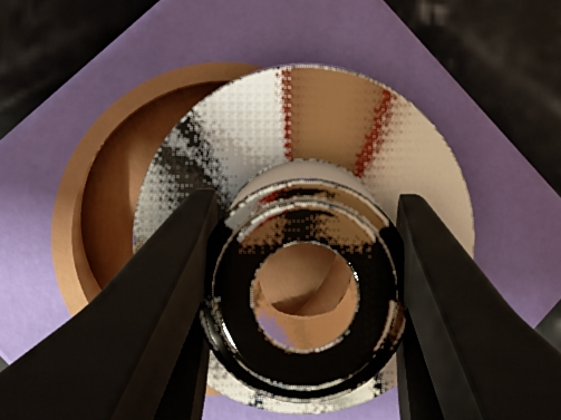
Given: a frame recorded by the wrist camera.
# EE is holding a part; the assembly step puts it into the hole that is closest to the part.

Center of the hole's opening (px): x=221, y=225

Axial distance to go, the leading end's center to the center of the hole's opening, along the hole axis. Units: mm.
Hard to tell when looking along the axis: probably 10 to 28 mm. A side view would help.
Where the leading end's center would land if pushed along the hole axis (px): x=285, y=202
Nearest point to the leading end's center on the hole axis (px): x=230, y=253
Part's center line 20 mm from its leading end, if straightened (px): x=326, y=252

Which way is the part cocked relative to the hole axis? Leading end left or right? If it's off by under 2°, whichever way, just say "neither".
Right

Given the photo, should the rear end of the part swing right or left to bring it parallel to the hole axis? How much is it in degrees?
Right, 9°

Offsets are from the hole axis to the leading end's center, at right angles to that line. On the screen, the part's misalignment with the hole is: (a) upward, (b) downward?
(a) upward

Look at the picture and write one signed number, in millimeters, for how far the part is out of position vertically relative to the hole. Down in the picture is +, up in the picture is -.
-4 mm
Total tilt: 9°
